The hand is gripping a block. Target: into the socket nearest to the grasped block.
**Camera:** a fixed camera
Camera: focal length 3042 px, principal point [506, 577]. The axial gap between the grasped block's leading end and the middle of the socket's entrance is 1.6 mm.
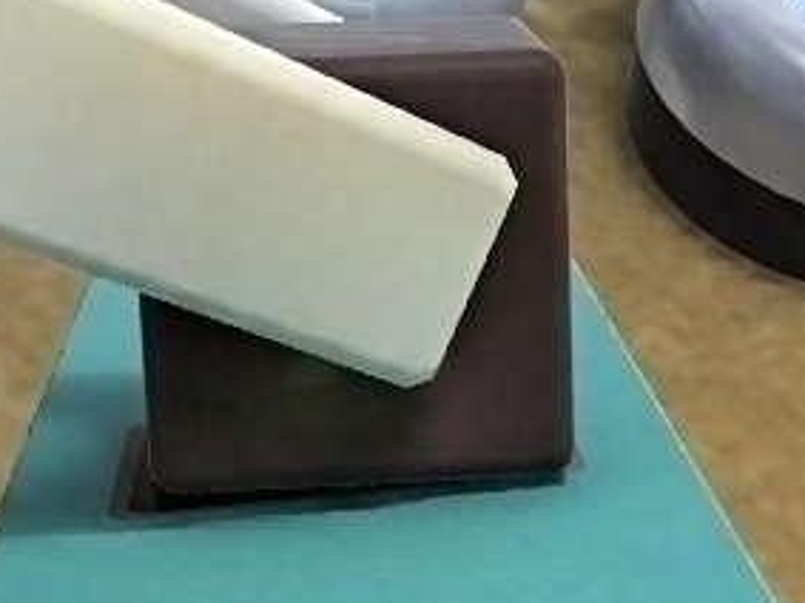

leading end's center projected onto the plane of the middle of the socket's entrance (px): [359, 463]
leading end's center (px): [357, 443]
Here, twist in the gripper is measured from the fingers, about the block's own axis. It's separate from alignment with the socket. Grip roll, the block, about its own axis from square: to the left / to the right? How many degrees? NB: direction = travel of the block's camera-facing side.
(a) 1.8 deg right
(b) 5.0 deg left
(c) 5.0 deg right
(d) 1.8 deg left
c
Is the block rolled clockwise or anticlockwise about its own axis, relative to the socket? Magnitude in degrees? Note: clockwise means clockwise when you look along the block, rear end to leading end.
0.9 deg anticlockwise
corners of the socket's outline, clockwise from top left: [146, 425], [533, 385], [567, 470], [126, 515]
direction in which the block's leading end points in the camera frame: [0.03, 0.96, 0.27]
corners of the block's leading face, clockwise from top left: [162, 411], [536, 393], [576, 480], [152, 501]
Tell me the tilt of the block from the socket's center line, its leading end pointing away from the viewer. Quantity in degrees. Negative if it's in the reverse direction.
0.8
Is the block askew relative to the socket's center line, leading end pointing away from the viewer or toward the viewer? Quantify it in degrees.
0.8 deg away
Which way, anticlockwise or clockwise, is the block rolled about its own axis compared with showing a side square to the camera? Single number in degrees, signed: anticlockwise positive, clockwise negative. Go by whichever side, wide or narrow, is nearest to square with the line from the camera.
1.6
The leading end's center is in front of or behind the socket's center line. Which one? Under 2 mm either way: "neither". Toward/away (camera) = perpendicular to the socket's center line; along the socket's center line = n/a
in front
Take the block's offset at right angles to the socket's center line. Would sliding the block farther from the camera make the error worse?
No
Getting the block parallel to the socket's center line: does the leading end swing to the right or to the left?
right
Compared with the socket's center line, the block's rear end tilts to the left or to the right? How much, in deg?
3.4 deg right
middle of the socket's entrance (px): [343, 446]
